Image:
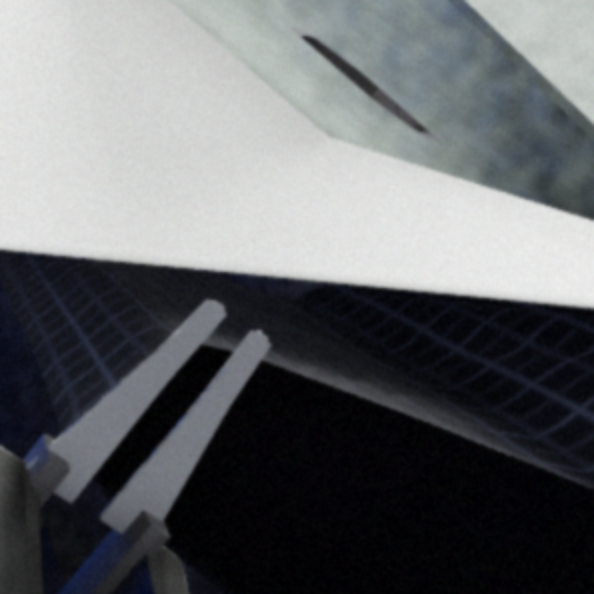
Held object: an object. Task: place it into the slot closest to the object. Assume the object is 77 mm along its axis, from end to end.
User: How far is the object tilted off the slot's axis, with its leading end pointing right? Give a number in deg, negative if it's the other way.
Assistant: 0
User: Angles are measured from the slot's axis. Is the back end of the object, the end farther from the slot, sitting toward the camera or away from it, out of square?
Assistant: Away from it
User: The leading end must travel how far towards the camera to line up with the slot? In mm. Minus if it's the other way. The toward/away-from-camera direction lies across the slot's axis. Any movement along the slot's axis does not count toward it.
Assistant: -3
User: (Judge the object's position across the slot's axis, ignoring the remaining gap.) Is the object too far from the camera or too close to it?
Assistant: Too close to the camera, by 3 mm.
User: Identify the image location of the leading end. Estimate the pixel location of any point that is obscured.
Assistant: (242, 318)
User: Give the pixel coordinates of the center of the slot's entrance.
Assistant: (365, 85)
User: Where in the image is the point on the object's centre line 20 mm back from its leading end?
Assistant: (127, 457)
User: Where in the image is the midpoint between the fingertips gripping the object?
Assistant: (29, 552)
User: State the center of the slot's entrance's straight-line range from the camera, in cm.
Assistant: 12.6 cm
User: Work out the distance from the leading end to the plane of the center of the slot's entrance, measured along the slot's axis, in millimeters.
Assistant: 28
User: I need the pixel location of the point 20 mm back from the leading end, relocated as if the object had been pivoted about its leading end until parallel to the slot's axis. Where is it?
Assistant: (126, 460)
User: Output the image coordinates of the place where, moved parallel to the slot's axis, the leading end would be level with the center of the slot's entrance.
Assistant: (412, 109)
